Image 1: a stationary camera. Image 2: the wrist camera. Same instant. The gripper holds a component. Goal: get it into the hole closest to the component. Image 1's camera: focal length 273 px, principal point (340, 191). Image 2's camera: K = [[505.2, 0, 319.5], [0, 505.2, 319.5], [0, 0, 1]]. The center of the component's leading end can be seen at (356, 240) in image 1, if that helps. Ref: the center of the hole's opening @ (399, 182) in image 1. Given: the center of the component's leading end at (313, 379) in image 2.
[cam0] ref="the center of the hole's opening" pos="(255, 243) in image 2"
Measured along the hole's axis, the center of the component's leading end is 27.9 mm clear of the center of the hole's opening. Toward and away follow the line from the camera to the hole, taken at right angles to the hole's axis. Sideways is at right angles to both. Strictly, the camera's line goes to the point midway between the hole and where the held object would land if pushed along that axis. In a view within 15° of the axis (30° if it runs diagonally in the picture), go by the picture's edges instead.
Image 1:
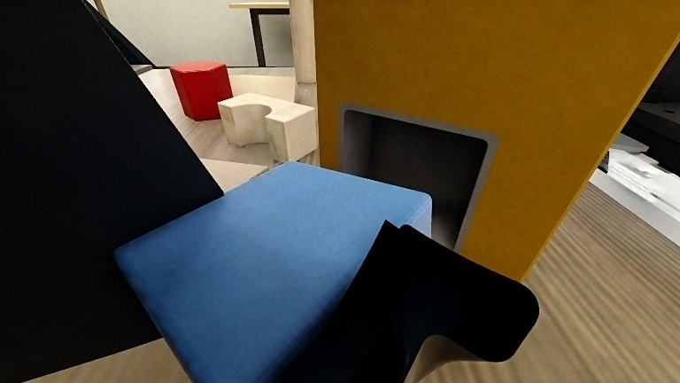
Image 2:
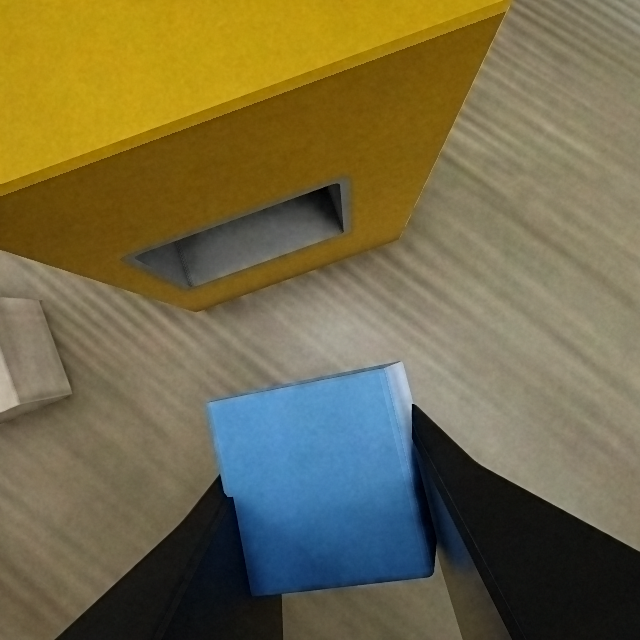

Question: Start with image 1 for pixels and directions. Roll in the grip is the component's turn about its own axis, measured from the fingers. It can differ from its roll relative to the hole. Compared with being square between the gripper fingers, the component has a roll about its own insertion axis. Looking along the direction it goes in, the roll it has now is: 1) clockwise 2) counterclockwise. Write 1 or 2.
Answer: 2

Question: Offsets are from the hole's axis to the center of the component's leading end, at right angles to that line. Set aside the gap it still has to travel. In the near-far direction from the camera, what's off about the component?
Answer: It's too near the camera.

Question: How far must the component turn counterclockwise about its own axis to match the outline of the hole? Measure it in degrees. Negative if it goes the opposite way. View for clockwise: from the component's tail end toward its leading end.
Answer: -11

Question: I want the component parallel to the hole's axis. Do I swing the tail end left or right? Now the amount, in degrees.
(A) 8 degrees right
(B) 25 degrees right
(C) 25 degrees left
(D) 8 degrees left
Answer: A
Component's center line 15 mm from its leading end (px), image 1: (295, 295)
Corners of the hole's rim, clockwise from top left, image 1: (343, 108), (493, 141), (452, 252), (342, 207)
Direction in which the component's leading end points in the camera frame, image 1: [0.65, -0.44, 0.62]
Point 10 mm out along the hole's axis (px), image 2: (272, 292)
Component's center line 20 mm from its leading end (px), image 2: (336, 492)
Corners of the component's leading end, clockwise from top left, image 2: (201, 402), (262, 388), (402, 360), (389, 365)
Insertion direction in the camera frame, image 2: [-0.33, -0.94, 0.09]
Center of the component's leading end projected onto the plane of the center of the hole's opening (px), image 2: (263, 234)
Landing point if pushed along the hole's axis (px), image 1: (409, 173)
